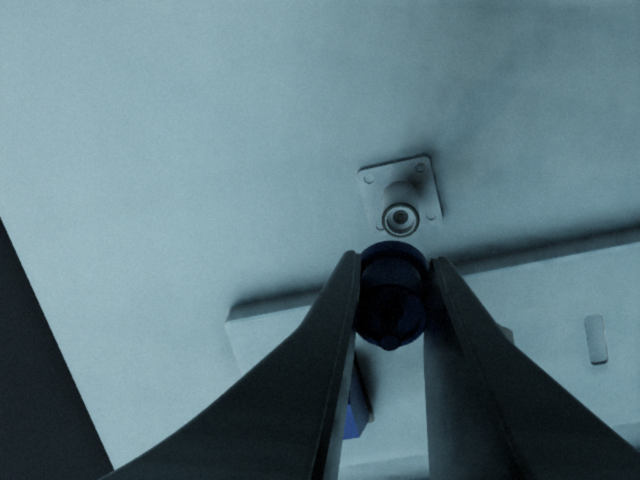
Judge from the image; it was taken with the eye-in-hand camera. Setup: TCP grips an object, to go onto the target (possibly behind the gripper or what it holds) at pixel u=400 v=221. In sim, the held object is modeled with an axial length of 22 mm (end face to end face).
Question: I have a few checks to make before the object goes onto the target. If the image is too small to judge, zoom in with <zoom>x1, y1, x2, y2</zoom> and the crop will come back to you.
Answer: <zoom>250, 140, 500, 390</zoom>
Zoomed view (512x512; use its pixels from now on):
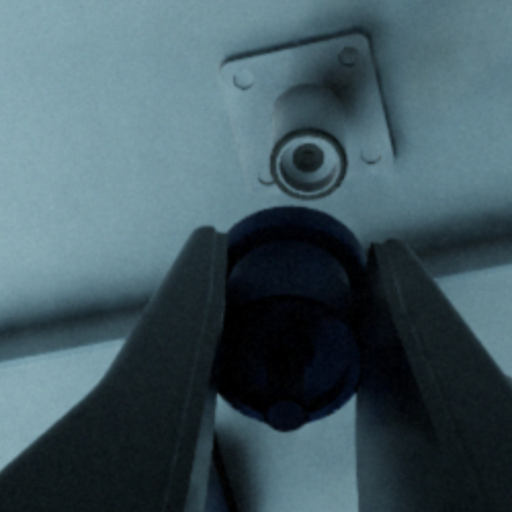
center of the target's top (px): [308, 165]
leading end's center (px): [289, 270]
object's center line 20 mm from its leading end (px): [286, 398]
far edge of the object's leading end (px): [289, 335]
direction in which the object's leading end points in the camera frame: [0.09, -0.49, 0.87]
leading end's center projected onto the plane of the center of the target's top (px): [291, 164]
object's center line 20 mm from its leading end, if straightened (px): [287, 378]
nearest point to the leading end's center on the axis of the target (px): [309, 271]

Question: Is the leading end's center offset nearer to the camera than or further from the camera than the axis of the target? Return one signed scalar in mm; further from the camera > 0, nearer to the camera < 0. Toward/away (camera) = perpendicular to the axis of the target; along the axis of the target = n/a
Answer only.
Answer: -0.1

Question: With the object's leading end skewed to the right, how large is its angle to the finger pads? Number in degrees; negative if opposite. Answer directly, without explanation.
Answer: 1

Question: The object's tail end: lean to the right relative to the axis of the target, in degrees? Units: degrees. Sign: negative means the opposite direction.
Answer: 0

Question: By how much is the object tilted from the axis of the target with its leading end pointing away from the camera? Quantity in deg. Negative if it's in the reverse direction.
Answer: -6

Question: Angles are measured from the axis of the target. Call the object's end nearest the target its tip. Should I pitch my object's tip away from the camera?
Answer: Yes.
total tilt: 6 degrees
